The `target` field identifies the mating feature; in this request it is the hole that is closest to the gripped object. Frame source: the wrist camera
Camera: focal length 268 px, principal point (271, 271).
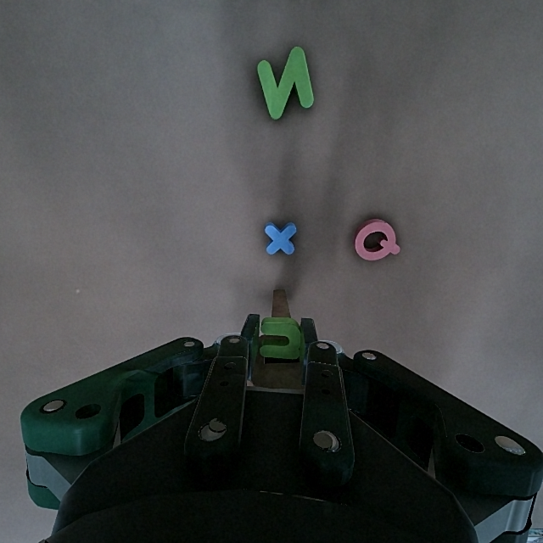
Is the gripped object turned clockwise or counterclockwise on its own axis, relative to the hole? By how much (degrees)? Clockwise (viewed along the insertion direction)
Clockwise, 3°

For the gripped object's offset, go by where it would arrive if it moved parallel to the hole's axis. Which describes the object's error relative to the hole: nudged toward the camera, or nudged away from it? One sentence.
It's nudged toward the camera.

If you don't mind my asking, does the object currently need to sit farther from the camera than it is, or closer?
farther

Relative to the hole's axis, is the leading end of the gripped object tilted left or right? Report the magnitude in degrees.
Left, 1°

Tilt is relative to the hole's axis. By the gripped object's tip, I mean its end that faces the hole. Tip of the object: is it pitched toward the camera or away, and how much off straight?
Toward, 14°

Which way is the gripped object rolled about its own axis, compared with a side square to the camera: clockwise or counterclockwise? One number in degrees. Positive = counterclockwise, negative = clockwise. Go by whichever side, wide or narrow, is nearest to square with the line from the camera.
0
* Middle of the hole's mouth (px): (283, 357)
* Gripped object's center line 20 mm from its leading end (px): (281, 325)
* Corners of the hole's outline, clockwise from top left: (263, 352), (303, 351), (304, 362), (263, 363)
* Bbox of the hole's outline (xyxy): [263, 351, 304, 363]
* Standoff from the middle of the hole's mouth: 5 mm
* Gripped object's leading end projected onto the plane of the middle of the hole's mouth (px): (280, 361)
